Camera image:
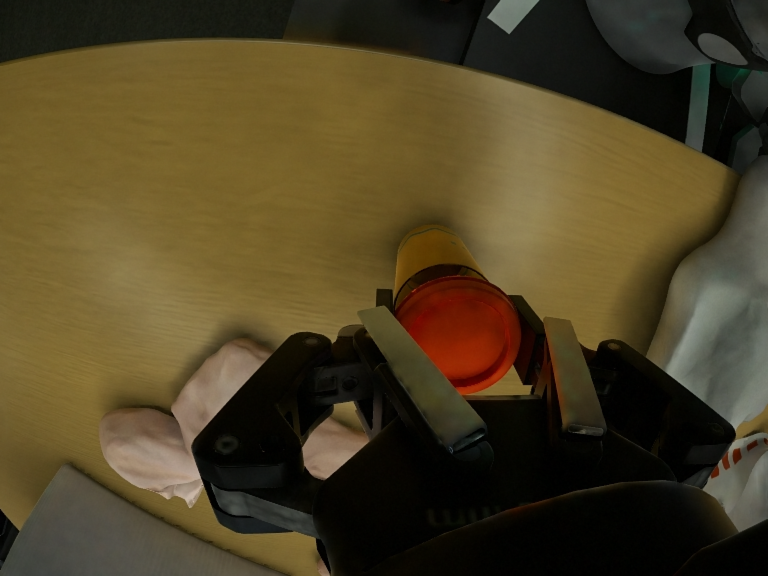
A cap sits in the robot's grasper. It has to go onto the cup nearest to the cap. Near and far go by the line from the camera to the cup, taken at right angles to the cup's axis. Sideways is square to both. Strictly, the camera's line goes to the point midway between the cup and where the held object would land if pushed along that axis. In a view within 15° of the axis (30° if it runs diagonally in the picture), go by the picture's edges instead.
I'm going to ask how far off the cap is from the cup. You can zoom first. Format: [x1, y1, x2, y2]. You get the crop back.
[360, 210, 560, 410]
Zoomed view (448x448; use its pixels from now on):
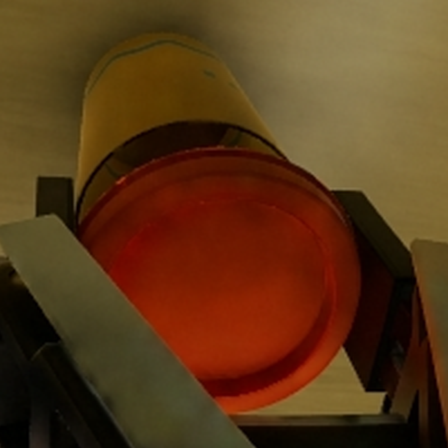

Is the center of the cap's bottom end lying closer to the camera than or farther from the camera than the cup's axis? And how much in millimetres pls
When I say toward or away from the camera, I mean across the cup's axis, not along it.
0 mm

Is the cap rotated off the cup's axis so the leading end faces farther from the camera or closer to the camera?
farther

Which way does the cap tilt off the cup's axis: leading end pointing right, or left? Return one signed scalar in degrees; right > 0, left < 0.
0
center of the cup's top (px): (193, 224)
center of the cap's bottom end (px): (213, 282)
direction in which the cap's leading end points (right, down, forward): [-0.03, -0.42, 0.91]
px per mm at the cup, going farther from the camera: 4.3
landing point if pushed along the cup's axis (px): (192, 226)
